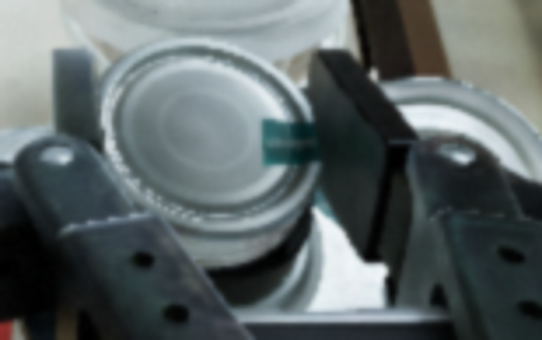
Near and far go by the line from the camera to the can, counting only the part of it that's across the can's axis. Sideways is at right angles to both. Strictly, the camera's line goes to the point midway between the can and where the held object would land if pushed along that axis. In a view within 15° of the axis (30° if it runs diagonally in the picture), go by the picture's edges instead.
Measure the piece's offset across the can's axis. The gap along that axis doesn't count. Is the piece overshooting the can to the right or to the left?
left
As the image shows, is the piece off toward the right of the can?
No
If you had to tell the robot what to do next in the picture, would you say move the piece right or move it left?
I'd say move it right.
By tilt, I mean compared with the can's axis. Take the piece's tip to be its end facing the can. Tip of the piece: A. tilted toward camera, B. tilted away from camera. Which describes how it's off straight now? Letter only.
B
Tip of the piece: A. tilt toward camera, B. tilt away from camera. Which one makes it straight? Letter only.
A
